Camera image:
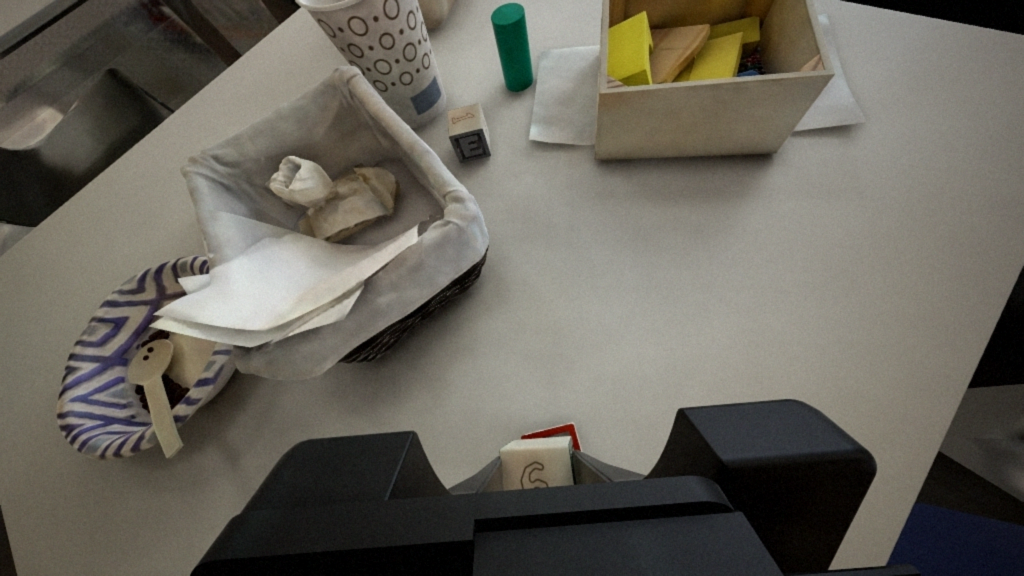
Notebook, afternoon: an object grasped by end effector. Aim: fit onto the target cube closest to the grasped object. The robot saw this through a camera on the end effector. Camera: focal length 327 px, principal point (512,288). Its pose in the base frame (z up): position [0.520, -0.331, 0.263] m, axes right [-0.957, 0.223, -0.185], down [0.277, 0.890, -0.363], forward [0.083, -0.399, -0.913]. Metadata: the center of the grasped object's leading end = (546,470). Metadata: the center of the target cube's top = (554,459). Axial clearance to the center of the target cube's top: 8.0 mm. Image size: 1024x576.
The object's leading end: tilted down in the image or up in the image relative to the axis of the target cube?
Up
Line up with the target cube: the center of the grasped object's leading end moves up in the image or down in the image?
Up
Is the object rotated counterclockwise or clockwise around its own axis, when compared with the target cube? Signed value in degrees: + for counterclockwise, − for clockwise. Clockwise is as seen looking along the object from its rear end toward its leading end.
-8
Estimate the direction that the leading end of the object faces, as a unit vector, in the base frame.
[-0.05, -0.06, -1.00]
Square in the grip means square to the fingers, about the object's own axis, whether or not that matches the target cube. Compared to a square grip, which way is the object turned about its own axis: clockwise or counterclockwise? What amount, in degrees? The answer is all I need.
Counterclockwise, 1°
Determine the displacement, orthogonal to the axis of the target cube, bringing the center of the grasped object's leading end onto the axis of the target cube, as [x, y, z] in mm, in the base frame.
[-4.4, -3.0, 0.0]
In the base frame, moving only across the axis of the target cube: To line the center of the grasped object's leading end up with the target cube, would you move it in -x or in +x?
-x
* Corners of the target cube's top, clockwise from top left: (520,435), (573,422), (591,485), (533,498)
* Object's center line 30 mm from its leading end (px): (537,486)
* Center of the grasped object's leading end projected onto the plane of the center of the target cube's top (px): (547,467)
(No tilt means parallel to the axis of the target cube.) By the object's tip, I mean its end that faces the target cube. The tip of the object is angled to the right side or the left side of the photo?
It is angled to the right side.
